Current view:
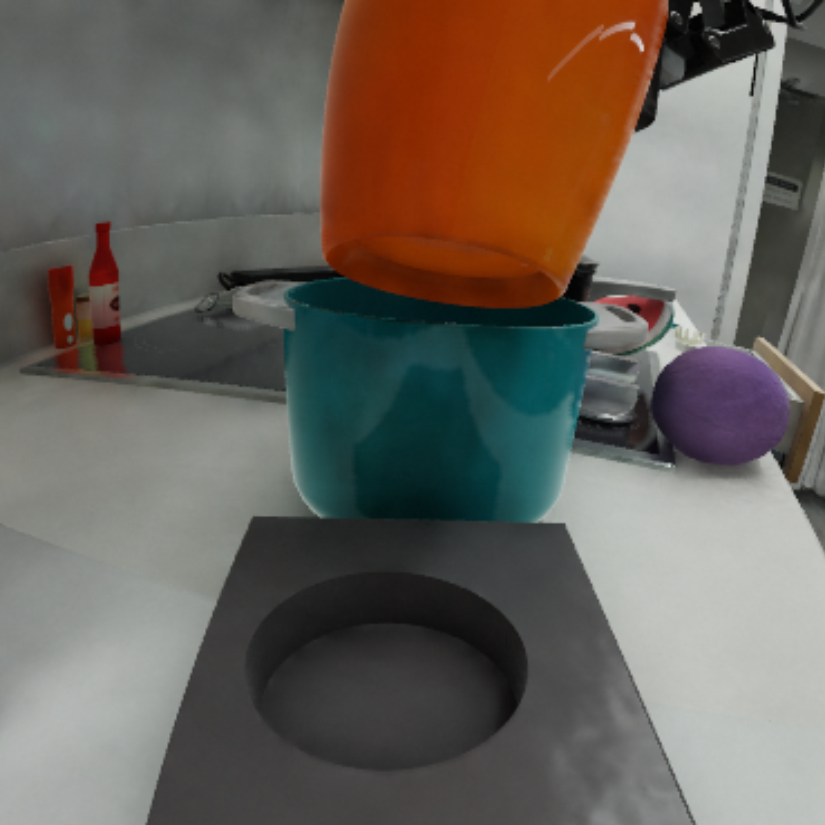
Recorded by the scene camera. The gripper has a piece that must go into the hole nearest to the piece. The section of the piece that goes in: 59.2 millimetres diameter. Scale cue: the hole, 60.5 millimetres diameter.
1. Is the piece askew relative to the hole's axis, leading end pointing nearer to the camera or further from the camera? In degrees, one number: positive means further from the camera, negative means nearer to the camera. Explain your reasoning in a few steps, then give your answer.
If it were straight, the piece would be seen about 84° from end-on
It's seen about 105° from end-on
Its back end leans 105 - 84 = 21° further from the camera, so its leading end points nearer to the camera
Answer: -21
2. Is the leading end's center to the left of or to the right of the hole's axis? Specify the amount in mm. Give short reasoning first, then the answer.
Leading end at (442, 277), hole at (385, 653)
Gap along the axis ≈ 71.6 mm
Pushed straight in, it lands at (422, 565)
Its miss has a component of 35.5 px to the right
Scale that way ≈ 4.26 px/mm
Offset = 35.5 / 4.26 = 8.3 mm
Answer: right, 8.3 mm
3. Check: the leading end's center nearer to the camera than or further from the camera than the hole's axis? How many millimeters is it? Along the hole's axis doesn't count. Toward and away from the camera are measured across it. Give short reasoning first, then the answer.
Leading end at (442, 277), hole at (385, 653)
Gap along the axis ≈ 71.6 mm
Pushed straight in, it lands at (422, 565)
Its miss has a component of 88.2 px further from the camera
Scale that way ≈ 2.65 px/mm
Offset = 88.2 / 2.65 = 33.3 mm
Answer: further, 33.3 mm
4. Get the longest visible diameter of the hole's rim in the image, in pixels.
283 px
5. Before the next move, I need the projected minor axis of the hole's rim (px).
198 px
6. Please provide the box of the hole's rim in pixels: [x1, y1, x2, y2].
[244, 571, 527, 770]
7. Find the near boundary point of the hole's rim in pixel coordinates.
(384, 770)
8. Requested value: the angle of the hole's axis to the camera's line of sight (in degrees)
47°
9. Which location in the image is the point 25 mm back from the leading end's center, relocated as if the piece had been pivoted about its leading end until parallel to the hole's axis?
(456, 161)
